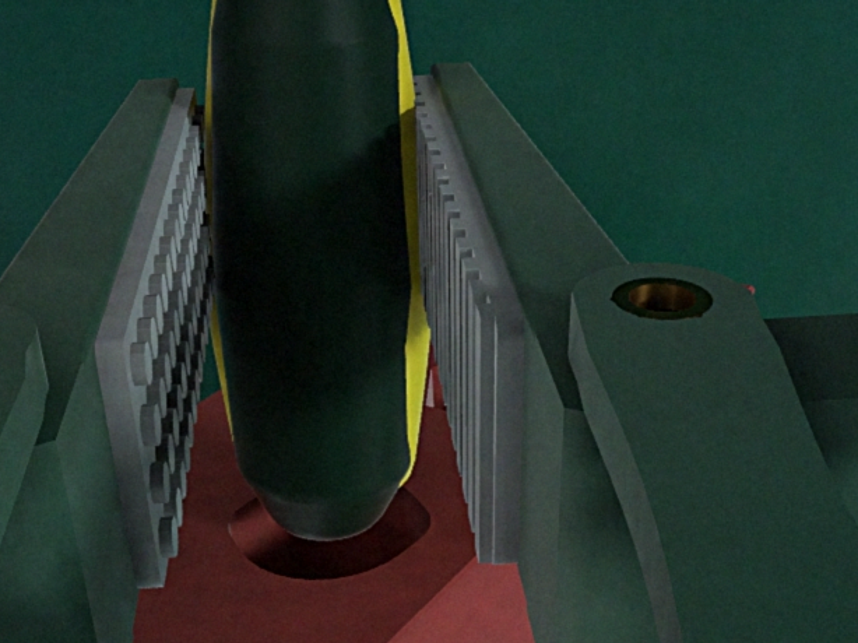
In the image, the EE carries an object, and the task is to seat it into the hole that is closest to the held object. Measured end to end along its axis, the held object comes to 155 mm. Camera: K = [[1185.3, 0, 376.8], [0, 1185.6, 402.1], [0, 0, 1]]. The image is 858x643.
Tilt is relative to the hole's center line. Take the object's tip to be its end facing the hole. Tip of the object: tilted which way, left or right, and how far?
4° to the left
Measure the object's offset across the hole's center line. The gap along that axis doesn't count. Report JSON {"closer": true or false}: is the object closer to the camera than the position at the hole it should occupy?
{"closer": true}
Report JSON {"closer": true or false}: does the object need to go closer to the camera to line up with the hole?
{"closer": false}
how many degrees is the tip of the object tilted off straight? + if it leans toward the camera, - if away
+2°
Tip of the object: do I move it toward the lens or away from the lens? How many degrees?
Away from the lens, 2°
